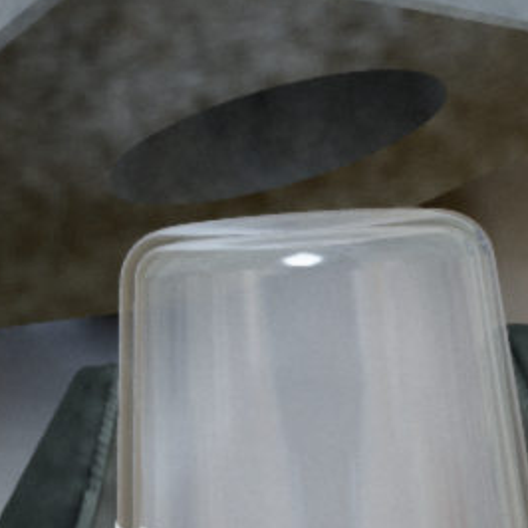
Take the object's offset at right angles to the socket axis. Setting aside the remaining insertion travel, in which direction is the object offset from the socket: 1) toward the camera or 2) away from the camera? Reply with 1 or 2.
1
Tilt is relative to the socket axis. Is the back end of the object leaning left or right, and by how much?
Left, 11°
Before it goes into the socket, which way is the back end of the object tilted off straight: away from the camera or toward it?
The back end is tilted 7° away from the camera.
